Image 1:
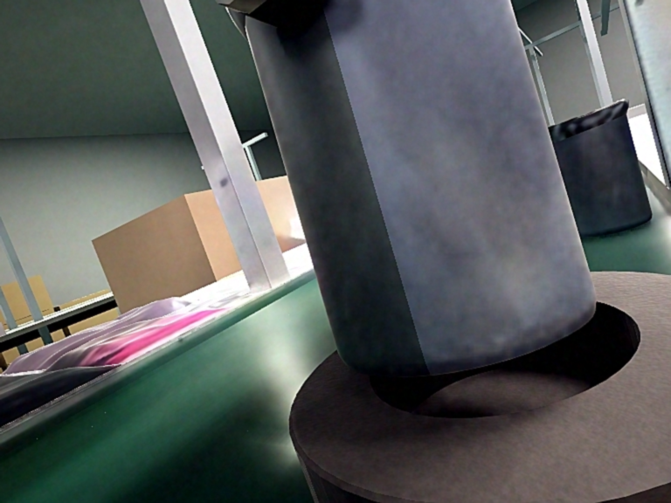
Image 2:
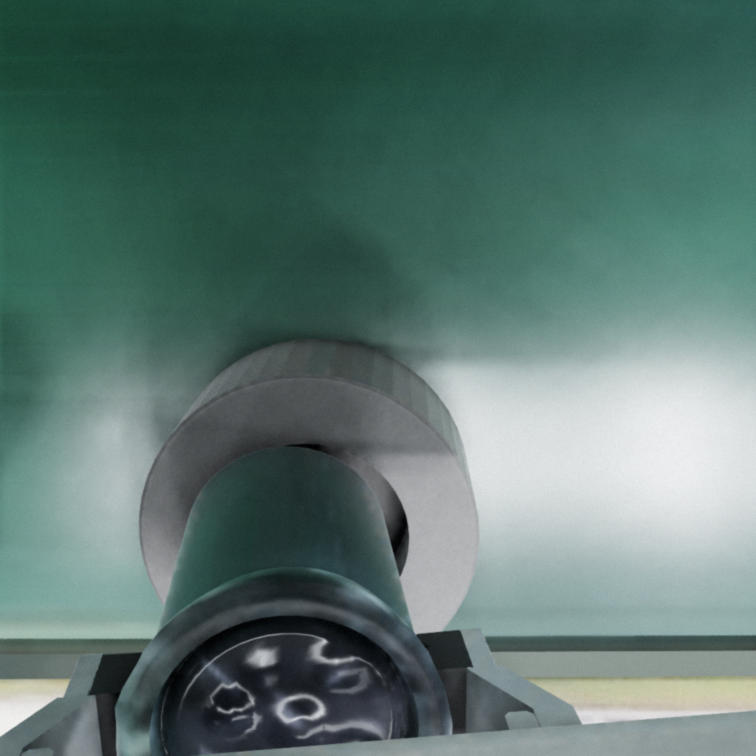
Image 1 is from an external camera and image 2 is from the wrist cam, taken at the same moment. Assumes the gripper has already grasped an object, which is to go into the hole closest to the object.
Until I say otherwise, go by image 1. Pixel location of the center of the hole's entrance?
[488, 344]

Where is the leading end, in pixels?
[460, 333]

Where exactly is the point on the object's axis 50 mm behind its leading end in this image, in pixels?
[403, 136]

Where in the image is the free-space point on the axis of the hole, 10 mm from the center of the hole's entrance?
[477, 307]

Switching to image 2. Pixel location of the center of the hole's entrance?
[308, 538]

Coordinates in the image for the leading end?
[287, 535]

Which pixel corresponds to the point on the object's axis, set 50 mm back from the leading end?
[286, 620]

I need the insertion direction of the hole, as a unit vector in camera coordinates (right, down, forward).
[0.02, -0.27, 0.96]

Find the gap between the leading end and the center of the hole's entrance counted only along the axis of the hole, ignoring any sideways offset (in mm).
6.1 mm

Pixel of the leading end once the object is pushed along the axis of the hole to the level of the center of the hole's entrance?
[289, 527]

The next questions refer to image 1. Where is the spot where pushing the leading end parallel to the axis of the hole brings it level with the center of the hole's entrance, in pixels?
[467, 356]

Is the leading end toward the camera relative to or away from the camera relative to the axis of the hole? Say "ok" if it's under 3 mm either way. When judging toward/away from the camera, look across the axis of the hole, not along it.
Toward

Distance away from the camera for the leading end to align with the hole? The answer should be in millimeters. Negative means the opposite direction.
4.0

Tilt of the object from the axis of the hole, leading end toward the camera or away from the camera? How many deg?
Toward, 6.7 degrees

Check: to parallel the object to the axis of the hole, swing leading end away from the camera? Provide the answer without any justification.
Yes

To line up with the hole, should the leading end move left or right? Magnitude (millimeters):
Right, 5.7 mm

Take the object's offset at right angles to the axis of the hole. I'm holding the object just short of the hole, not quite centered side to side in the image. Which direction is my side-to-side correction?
Rightward.

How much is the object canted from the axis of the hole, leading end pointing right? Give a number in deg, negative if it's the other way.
-1.2

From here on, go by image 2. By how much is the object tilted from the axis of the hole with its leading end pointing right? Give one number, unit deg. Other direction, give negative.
-6.2
